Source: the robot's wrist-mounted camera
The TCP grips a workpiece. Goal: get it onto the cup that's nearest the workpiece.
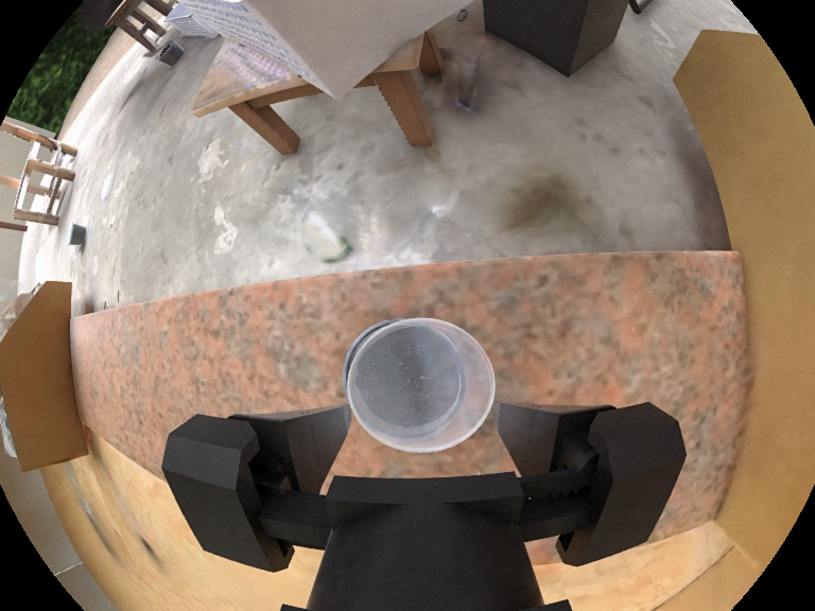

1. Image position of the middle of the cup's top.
[400, 382]

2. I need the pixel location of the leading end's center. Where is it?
[421, 389]

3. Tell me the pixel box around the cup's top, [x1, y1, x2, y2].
[342, 319, 465, 441]

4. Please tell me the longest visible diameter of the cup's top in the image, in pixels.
126 px

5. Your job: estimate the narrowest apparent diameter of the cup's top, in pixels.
119 px

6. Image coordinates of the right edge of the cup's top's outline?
[466, 385]

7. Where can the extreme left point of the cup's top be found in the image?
[341, 378]

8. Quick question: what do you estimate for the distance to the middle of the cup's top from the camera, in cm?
19.0 cm

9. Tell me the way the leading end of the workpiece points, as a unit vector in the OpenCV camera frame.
[0.04, -0.16, 0.99]

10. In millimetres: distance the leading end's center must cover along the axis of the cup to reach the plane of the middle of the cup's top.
12.9 mm

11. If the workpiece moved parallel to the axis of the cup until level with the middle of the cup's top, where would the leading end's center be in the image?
[425, 384]

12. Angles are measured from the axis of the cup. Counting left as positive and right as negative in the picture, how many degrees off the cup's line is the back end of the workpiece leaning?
-11°

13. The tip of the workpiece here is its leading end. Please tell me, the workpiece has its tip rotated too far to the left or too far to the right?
Too far to the left.

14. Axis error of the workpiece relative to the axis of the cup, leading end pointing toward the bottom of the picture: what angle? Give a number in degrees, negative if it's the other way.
-10

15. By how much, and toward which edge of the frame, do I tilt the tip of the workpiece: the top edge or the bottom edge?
10° toward the bottom edge
